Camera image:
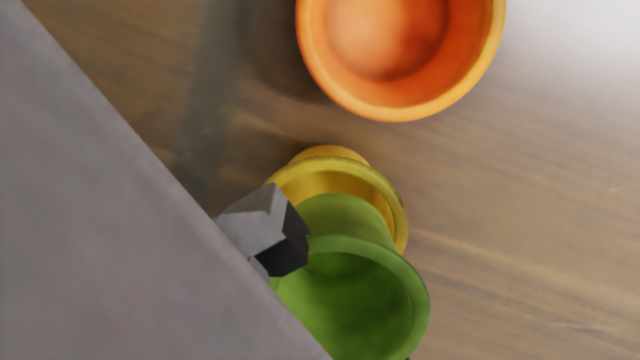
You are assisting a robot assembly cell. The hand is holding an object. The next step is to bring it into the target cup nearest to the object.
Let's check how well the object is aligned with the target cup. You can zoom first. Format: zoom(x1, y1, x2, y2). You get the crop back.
zoom(170, 90, 440, 360)
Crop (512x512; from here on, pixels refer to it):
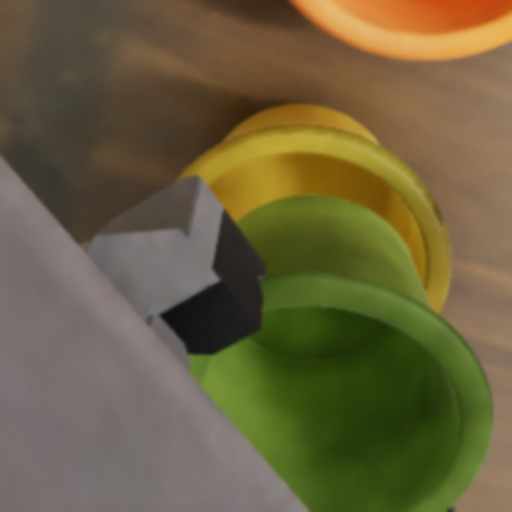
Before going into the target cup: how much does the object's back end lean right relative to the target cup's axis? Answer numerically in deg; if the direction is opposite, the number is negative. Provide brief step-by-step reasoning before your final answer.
Leading end at (311, 282)
30 mm back along its center line: (310, 396)
If it were straight, that would be at (312, 384)
The difference has a component of 2.3 px left
At about 6.9 px/mm, that's 2.3 / 6.9 = 0.3 mm
Its back end leans asin(0.3 / 30) = 1° that way, so its leading end points right
Final answer: -1
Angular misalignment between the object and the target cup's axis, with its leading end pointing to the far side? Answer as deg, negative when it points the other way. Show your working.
If it were straight, the object would be seen about 29° from end-on
It's seen about 33° from end-on
Its back end leans 33 - 29 = 4° to the far side, so its leading end points to the near side
Final answer: -4
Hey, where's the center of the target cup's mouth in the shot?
(298, 273)
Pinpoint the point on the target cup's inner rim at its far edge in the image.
(298, 381)
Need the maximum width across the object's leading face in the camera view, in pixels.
205 px
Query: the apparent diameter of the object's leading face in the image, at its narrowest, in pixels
172 px
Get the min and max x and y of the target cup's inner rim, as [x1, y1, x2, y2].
[171, 153, 427, 380]
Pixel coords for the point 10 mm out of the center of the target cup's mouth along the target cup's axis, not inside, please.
(298, 301)
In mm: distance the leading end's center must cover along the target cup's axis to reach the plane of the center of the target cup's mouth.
3.3 mm
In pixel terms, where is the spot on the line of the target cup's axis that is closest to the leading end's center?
(298, 282)
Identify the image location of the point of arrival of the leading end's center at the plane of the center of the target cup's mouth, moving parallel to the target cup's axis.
(311, 273)
